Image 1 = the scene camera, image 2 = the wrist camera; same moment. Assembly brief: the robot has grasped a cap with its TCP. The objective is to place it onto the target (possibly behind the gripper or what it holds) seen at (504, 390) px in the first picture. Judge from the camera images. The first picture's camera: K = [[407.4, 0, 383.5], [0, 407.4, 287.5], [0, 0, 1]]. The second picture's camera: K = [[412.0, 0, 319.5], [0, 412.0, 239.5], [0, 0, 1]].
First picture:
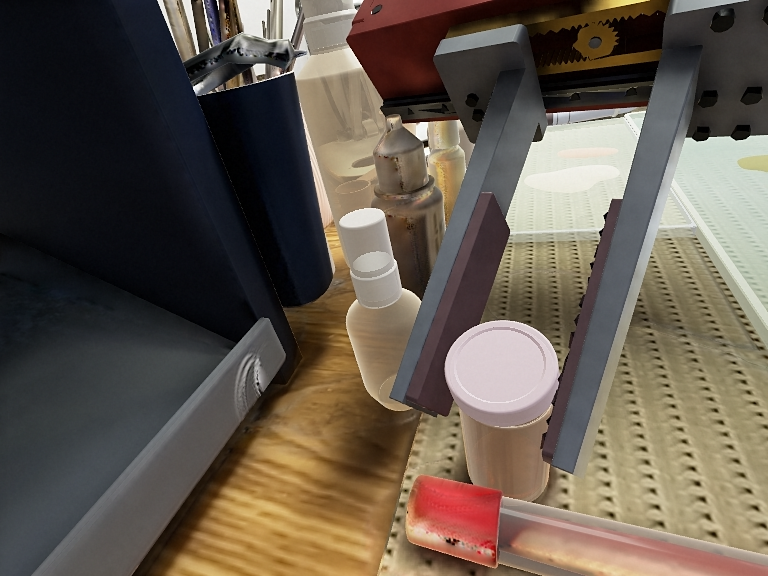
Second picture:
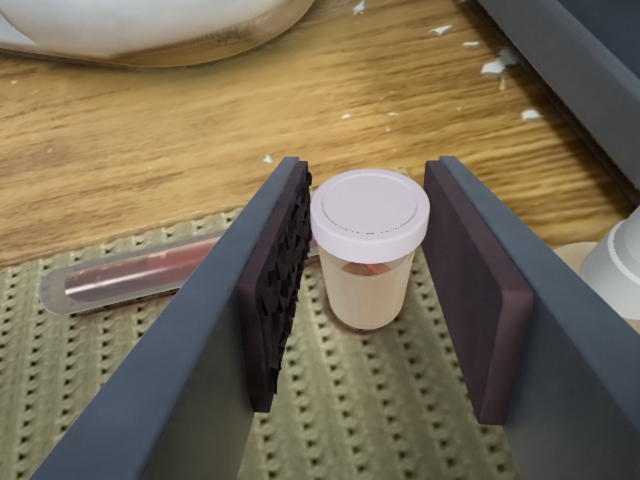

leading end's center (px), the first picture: (502, 376)
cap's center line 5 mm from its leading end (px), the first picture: (498, 364)
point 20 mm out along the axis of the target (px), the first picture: (501, 321)
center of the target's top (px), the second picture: (366, 234)
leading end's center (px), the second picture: (368, 222)
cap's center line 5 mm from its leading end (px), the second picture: (368, 203)
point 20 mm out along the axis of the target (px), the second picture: (368, 172)
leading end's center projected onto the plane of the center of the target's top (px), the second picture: (368, 234)
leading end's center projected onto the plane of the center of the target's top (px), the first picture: (502, 390)

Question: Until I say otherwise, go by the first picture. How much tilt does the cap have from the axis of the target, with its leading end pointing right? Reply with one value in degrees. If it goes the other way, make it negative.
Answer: 6

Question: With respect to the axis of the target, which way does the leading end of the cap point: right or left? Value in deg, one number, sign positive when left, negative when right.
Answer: -6

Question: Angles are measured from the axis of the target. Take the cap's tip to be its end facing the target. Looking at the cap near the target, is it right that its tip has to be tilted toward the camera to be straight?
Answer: Yes

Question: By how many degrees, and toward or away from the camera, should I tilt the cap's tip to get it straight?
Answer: 13 degrees, toward the camera.

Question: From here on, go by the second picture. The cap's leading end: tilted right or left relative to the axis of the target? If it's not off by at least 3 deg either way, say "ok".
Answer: ok

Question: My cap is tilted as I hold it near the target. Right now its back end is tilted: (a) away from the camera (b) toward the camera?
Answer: a

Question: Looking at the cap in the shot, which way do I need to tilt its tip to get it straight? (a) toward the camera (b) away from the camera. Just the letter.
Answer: b
